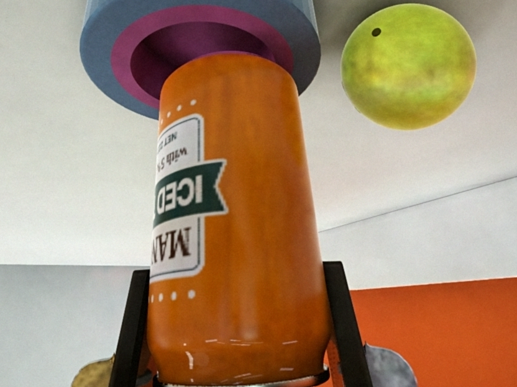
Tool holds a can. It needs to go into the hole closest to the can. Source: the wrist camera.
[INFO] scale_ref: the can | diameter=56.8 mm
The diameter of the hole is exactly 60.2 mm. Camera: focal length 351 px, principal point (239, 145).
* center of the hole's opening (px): (204, 73)
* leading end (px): (229, 87)
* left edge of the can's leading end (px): (171, 88)
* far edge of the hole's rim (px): (207, 110)
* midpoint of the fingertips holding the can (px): (238, 265)
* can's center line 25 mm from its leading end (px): (231, 140)
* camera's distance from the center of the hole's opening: 15.2 cm
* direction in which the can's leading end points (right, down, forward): [-0.05, -0.90, 0.43]
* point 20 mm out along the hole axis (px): (204, 115)
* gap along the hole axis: 5 mm
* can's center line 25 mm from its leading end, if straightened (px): (230, 140)
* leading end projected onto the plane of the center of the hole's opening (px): (228, 78)
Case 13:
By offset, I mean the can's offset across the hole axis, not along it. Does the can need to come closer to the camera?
Yes.
